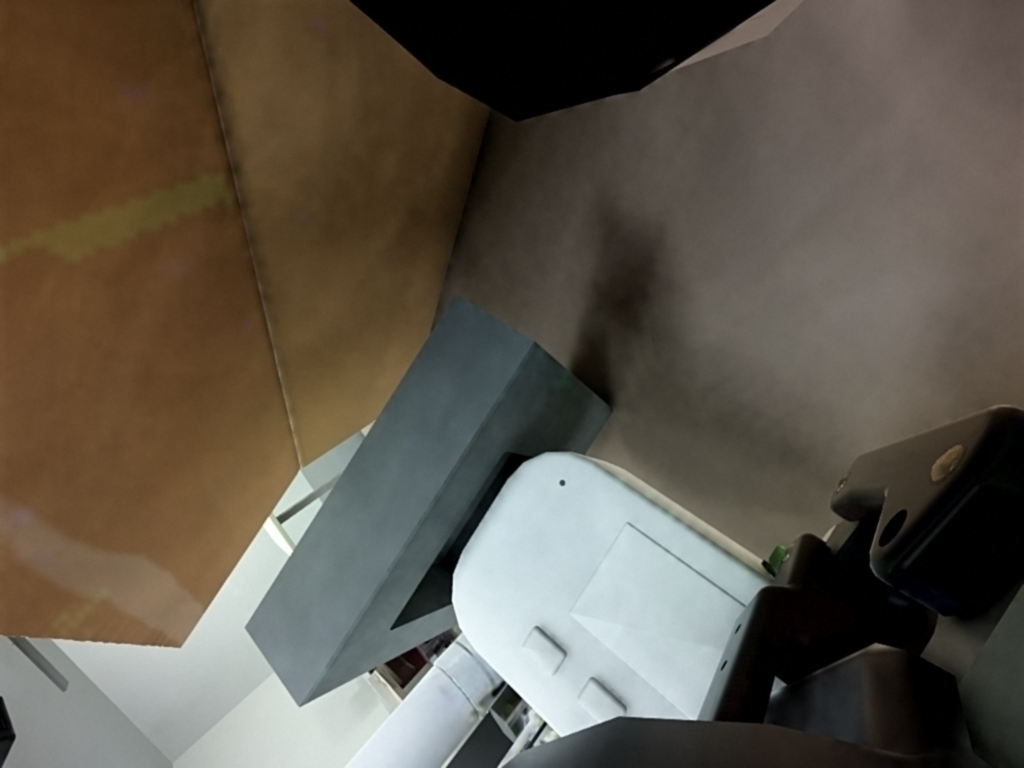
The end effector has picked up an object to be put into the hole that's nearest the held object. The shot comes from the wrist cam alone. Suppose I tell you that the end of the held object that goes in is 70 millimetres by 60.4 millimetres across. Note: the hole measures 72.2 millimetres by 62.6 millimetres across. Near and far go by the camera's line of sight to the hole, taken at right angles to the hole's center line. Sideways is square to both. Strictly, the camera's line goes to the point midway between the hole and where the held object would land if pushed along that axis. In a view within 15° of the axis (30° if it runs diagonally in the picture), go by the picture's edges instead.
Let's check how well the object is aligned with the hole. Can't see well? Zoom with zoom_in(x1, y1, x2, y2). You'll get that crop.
zoom_in(270, 198, 840, 768)
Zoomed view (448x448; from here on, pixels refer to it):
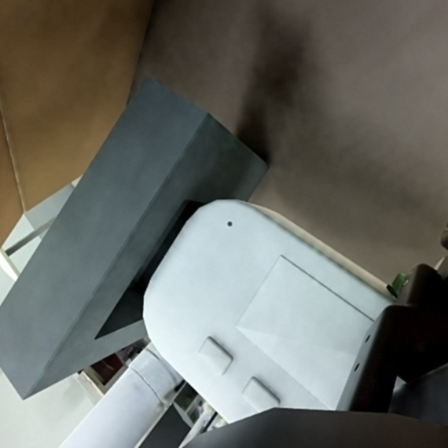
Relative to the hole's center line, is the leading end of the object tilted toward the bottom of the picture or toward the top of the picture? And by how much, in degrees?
1 deg down
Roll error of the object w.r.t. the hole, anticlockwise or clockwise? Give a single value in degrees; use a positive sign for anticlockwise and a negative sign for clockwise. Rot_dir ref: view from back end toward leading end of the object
0
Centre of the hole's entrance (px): [170, 264]
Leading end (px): [194, 246]
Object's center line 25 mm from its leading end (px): [235, 279]
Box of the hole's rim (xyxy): [92, 198, 227, 340]
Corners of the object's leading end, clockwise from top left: [194, 205], [234, 212], [193, 276], [140, 292]
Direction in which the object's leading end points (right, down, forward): [-0.76, -0.49, 0.43]
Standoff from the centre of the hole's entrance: 5 mm
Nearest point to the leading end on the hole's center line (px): [177, 271]
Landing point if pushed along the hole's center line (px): [186, 240]
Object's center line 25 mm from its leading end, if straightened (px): [234, 280]
